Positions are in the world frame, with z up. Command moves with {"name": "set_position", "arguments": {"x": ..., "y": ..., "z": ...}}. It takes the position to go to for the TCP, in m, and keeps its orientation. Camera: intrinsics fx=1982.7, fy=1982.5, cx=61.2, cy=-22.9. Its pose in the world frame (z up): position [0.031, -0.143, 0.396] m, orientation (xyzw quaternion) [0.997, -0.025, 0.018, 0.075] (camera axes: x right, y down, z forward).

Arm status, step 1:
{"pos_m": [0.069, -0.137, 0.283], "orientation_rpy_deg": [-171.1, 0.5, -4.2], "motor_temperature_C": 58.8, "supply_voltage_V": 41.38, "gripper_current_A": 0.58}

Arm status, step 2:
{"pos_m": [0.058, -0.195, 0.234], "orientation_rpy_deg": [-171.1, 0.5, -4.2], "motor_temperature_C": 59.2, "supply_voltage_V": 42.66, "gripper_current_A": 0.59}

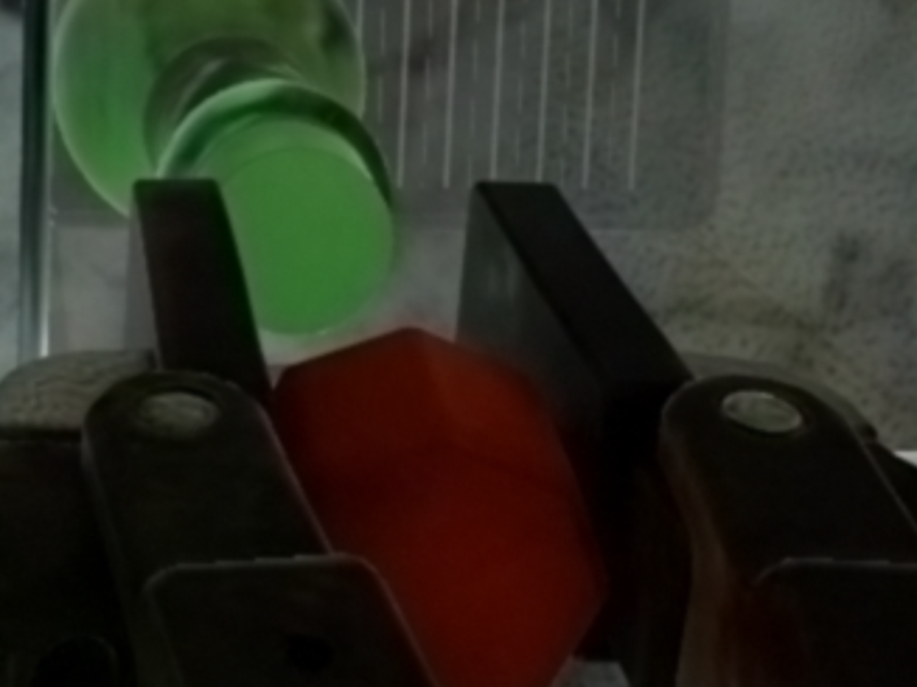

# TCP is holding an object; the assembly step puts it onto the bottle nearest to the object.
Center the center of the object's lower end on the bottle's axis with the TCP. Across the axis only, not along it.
{"name": "set_position", "arguments": {"x": 0.063, "y": -0.200, "z": 0.234}}
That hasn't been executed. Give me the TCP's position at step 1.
[0.069, -0.137, 0.283]
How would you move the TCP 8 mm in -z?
{"name": "set_position", "arguments": {"x": 0.058, "y": -0.195, "z": 0.226}}
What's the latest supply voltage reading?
42.66 V
